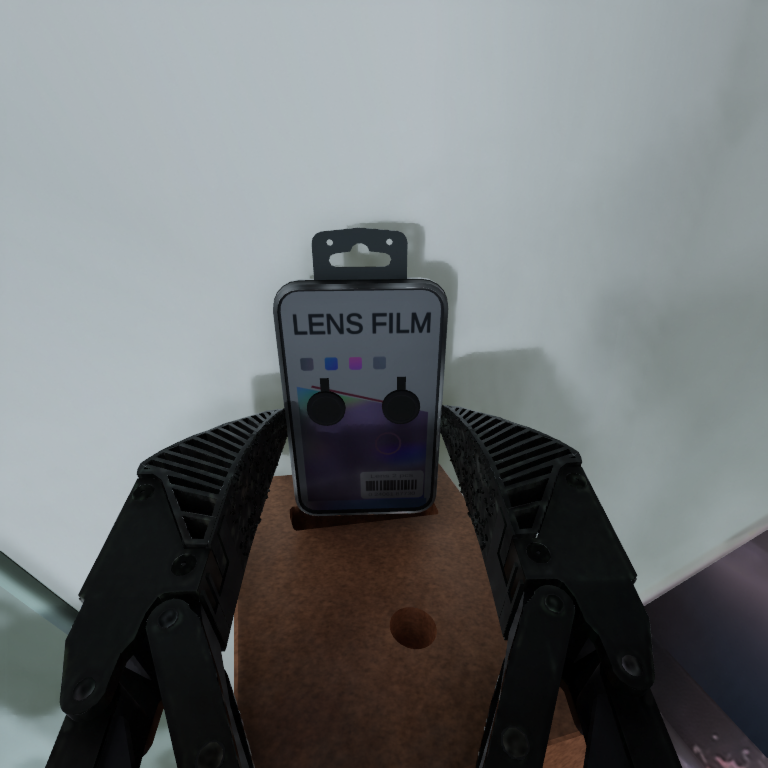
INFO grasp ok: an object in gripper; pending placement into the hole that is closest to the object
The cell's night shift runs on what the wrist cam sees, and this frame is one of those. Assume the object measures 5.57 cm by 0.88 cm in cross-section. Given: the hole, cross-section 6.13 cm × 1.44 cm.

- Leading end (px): (366, 509)
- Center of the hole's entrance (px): (365, 510)
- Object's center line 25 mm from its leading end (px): (365, 458)
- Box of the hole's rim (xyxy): [290, 494, 438, 529]
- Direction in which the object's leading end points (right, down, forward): [0.00, 0.89, 0.45]
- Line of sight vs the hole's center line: 52 deg
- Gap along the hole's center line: 2.7 mm
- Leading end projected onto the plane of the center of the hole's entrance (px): (365, 514)
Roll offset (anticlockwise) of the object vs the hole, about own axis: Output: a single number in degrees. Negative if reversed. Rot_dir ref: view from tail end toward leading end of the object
-15
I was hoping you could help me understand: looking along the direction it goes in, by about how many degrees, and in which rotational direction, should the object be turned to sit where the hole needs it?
15° counterclockwise
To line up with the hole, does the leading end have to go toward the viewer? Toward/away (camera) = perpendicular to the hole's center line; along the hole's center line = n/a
No
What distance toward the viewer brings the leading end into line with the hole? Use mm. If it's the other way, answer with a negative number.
-2.5
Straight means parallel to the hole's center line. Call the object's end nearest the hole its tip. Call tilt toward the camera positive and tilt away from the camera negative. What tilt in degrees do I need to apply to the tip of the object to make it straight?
+5°
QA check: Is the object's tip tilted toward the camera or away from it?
The tip is tilted 5° away from the camera.
